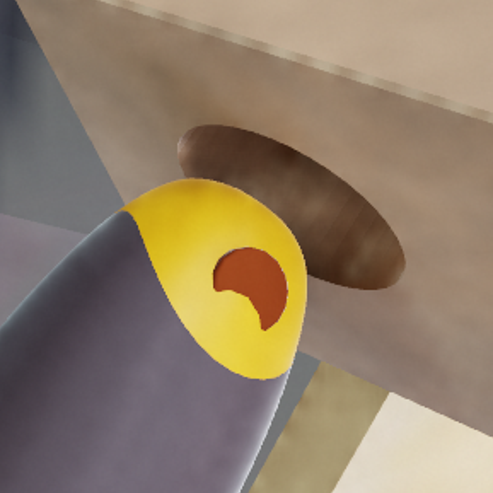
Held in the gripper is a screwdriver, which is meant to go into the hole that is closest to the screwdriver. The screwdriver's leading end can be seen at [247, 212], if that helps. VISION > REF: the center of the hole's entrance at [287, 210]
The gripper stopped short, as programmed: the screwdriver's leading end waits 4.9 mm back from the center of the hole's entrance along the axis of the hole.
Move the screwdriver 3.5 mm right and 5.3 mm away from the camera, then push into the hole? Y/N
Yes. It's already straight, so go ahead.
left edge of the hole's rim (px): [178, 140]
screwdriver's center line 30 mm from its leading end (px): [91, 448]
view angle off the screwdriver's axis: 68 degrees
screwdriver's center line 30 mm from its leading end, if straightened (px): [92, 448]
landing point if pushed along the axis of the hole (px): [270, 176]
